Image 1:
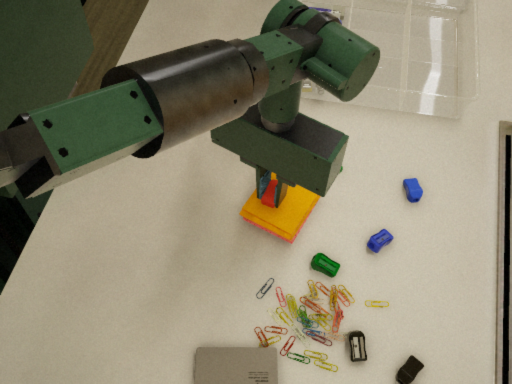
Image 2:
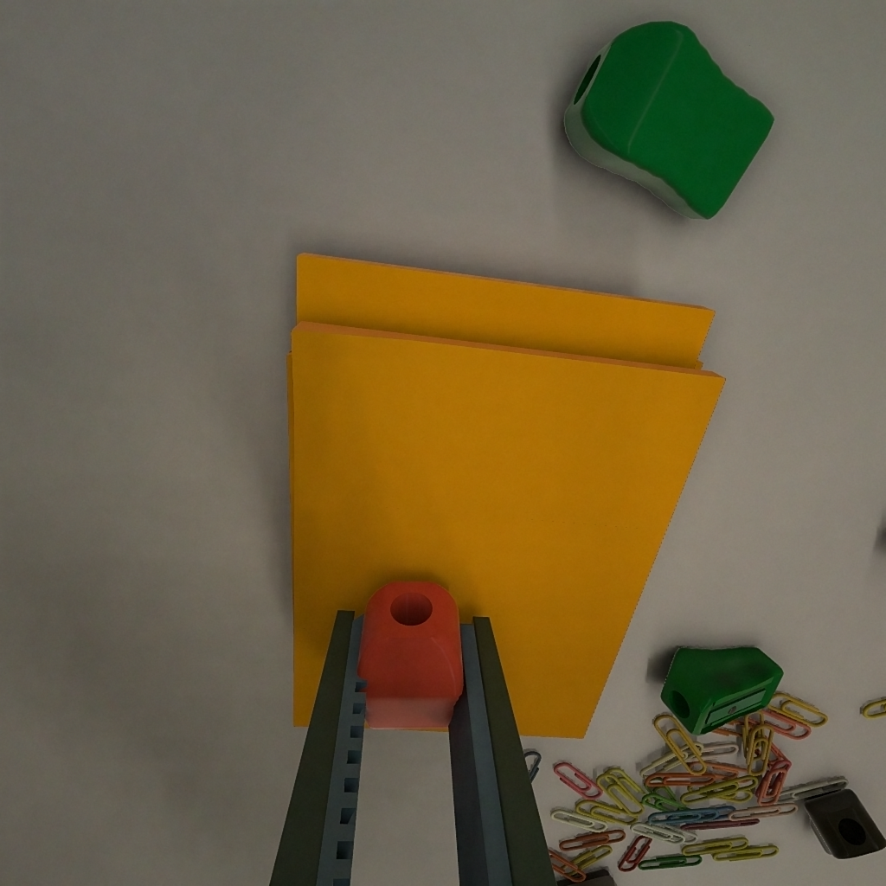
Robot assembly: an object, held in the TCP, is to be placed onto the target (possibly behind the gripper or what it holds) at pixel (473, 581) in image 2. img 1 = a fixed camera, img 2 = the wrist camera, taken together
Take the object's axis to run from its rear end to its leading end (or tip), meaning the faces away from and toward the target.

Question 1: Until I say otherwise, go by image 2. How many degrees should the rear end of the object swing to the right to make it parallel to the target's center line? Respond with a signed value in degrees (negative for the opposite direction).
+1

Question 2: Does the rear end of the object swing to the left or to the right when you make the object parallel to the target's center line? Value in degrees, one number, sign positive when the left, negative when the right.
-1

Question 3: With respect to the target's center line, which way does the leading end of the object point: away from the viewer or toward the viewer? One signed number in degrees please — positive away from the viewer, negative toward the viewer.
-4

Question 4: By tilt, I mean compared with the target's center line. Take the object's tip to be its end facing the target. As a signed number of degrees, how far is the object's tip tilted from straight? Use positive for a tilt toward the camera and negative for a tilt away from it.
+4°

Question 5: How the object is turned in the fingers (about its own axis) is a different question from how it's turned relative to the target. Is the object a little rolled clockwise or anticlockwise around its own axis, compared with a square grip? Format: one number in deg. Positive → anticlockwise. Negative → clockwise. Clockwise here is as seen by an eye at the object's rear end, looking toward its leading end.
+5

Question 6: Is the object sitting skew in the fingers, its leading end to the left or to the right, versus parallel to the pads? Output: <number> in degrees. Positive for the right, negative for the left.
+1

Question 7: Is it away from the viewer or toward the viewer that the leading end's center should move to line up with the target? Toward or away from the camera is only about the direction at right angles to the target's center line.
toward

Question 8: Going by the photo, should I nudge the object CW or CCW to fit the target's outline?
Nudge it 6° CW.

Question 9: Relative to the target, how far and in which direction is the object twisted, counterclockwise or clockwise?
It's twisted 6° counterclockwise.
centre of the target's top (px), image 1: (285, 193)
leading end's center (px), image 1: (272, 195)
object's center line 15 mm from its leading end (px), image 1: (272, 190)
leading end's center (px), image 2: (411, 638)
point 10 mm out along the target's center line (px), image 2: (478, 616)
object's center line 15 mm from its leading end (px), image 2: (410, 704)
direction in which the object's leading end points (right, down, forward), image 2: [-0.03, -0.50, 0.86]
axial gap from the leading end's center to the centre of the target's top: 4 mm
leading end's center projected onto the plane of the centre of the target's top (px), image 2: (412, 626)
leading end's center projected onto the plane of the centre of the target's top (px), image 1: (272, 197)

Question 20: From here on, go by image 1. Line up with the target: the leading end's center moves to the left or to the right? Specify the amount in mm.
right, 17 mm

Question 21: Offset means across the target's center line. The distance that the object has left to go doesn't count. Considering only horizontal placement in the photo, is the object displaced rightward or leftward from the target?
It's displaced leftward.
